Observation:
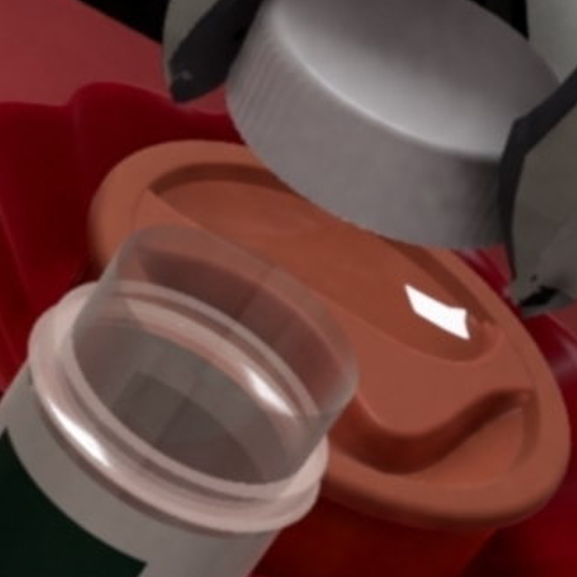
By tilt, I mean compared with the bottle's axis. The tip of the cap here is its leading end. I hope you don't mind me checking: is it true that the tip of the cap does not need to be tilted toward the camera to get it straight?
No

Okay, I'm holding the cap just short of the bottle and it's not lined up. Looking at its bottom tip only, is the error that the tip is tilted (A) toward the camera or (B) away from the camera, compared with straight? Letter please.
B

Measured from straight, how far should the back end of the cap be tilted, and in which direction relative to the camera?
4°, away from the camera

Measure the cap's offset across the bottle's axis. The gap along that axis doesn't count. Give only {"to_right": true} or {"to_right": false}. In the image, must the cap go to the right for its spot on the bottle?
{"to_right": false}

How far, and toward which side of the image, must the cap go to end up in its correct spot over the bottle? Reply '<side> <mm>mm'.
left 2.8mm

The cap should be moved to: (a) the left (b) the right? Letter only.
a

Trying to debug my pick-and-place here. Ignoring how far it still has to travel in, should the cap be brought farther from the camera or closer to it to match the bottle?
Farther

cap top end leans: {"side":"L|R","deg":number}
{"side":"L","deg":8}
